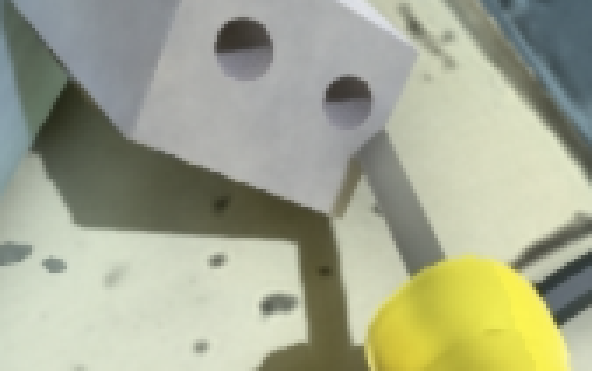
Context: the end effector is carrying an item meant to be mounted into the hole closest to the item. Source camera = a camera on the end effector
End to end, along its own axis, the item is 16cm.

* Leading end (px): [370, 141]
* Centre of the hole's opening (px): [348, 103]
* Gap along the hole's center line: 3 mm
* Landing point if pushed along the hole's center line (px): [360, 131]
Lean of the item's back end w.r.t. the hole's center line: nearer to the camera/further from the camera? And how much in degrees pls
Nearer, 9°
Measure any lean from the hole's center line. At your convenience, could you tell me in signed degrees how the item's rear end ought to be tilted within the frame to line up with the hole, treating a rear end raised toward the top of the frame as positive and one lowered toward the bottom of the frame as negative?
+13°
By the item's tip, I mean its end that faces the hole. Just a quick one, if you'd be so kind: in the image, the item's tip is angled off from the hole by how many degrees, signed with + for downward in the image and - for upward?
-13°
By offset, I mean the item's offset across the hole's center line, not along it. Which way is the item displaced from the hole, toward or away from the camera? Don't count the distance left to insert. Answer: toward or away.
away
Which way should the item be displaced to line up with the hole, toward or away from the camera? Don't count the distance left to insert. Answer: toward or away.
toward
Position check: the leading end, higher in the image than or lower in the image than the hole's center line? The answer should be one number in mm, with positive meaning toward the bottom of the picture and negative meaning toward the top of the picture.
+2
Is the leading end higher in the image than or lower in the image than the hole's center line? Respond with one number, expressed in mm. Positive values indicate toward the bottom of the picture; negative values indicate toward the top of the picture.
+2
